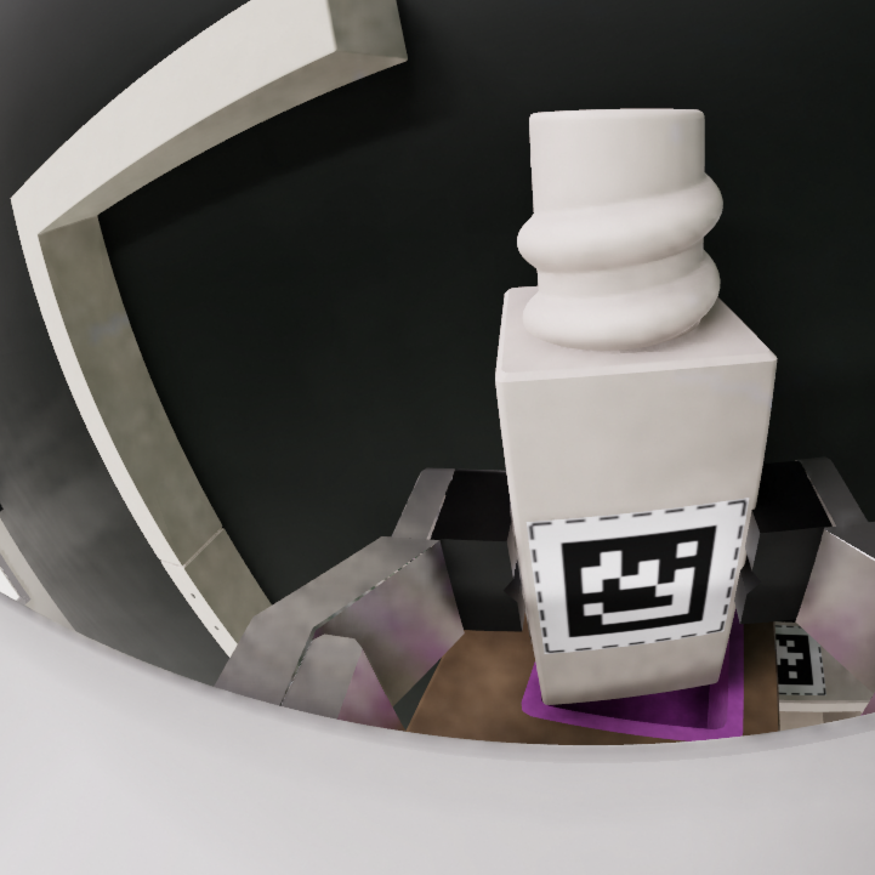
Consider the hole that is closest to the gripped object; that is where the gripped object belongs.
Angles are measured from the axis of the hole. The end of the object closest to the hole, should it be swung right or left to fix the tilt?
It should be swung left.
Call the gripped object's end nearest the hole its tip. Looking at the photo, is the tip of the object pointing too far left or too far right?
It's pointing too far right.
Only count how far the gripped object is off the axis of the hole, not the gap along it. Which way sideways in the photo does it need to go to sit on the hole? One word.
right
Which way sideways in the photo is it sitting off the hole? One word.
left
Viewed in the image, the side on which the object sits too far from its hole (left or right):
Left
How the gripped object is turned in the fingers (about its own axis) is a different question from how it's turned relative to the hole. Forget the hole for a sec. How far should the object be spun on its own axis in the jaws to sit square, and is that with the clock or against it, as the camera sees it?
7 degrees with the clock
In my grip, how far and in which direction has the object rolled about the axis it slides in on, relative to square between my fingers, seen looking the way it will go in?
7° counterclockwise
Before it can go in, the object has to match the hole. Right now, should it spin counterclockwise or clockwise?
clockwise
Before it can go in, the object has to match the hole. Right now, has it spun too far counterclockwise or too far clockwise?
counterclockwise
